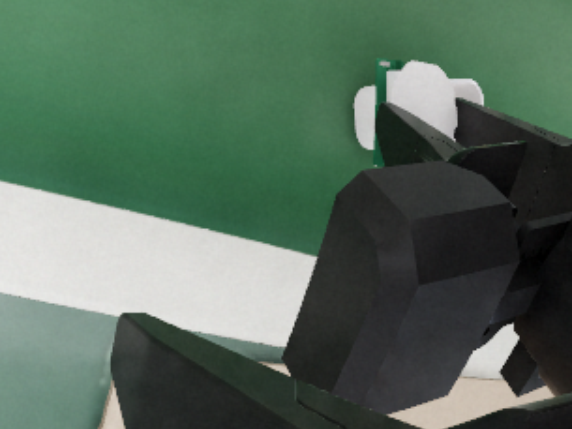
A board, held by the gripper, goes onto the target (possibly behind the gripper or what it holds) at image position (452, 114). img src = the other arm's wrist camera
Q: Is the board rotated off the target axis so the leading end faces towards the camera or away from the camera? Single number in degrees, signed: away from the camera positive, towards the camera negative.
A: -1
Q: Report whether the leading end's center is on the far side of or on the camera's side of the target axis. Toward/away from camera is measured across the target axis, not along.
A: camera's side
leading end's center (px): [409, 115]
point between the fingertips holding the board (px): [412, 114]
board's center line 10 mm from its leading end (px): [426, 115]
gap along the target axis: 4 mm
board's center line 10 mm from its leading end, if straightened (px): [426, 115]
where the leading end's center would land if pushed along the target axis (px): [403, 115]
